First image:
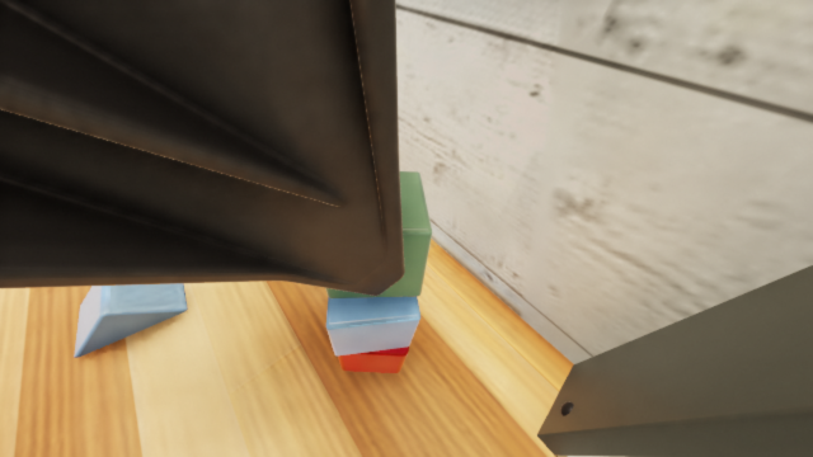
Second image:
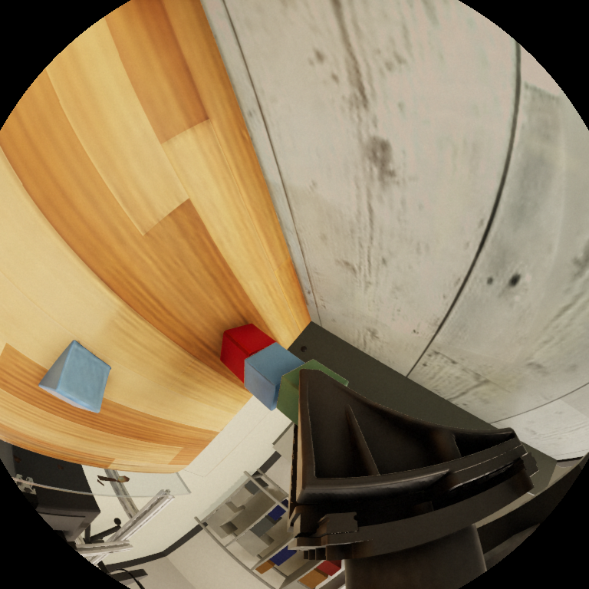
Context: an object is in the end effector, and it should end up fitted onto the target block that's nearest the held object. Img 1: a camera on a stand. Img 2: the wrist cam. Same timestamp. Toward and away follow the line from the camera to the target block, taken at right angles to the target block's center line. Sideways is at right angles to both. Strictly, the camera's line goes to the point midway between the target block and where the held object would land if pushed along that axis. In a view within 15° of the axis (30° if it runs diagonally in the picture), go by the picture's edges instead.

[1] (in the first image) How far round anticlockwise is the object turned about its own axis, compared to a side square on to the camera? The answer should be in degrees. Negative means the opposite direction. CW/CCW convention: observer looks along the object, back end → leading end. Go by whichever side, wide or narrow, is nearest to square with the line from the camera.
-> -4
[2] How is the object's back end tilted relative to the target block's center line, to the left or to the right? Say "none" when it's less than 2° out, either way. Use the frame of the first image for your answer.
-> Left
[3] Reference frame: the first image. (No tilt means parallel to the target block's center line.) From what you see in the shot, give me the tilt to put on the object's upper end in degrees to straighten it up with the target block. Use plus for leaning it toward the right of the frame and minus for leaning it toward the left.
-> 4°
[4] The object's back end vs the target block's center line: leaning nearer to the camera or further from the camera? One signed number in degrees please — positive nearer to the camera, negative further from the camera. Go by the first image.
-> -4
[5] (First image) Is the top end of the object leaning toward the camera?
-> No
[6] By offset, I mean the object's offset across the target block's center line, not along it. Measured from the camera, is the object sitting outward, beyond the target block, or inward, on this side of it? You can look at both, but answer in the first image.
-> Outward
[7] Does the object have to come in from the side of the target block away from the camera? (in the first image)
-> Yes
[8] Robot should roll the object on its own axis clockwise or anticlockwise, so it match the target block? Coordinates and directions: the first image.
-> anticlockwise
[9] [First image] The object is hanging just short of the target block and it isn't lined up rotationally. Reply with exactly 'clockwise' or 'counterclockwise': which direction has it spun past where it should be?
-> clockwise
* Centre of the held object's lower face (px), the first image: (376, 262)
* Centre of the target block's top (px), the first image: (372, 280)
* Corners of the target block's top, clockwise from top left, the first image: (331, 249), (408, 246), (422, 318), (324, 328)
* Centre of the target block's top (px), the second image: (289, 388)
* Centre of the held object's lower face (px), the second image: (294, 383)
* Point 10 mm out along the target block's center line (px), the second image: (300, 397)
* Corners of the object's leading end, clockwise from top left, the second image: (281, 375), (313, 357), (304, 389), (275, 407)
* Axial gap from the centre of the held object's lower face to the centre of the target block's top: 1.9 mm
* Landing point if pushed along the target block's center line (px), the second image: (292, 381)
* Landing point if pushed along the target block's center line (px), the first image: (376, 265)
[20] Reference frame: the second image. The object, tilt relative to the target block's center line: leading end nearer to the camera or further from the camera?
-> Further
